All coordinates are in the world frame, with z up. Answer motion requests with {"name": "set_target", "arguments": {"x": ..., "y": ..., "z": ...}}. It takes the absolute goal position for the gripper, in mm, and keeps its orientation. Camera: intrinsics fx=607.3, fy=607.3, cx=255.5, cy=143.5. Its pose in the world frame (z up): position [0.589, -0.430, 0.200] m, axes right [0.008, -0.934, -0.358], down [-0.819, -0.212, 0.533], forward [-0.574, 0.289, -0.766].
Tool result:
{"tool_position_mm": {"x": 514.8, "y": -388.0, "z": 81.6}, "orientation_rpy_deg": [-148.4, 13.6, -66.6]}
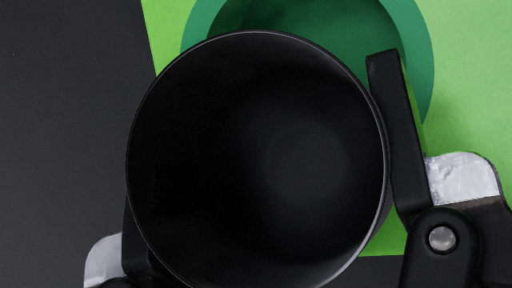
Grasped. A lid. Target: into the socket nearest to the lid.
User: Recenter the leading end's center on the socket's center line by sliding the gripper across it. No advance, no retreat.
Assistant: {"name": "set_target", "arguments": {"x": 537.3, "y": -381.3, "z": 74.5}}

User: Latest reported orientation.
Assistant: [-148.4, 13.6, -66.6]

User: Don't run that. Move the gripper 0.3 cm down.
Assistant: {"name": "set_target", "arguments": {"x": 514.8, "y": -388.0, "z": 78.6}}
